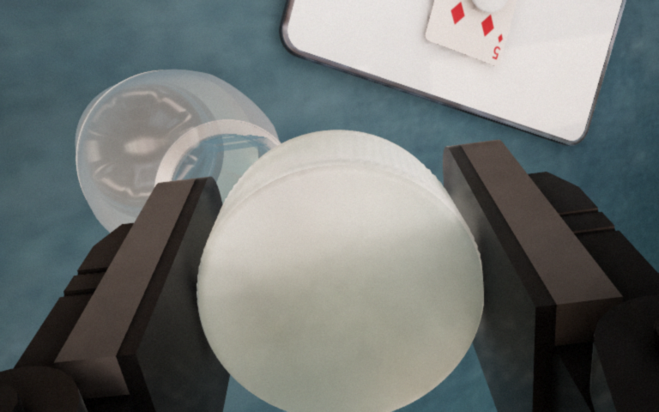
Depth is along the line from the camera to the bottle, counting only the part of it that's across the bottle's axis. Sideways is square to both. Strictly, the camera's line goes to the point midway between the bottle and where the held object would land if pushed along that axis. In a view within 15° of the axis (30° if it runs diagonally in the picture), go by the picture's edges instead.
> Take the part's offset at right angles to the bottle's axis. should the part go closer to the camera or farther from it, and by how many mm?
closer to the camera, 1.7 mm

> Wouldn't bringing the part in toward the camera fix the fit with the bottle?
Yes

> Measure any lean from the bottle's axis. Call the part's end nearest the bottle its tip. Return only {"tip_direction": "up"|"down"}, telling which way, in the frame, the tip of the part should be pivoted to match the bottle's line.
{"tip_direction": "down"}

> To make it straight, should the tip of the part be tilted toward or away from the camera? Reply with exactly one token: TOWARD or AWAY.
TOWARD

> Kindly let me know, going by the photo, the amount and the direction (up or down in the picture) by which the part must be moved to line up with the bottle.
Down, 1.1 mm

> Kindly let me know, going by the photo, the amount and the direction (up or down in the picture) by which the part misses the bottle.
Up, 1.1 mm

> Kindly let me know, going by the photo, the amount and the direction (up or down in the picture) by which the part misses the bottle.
Up, 1.1 mm
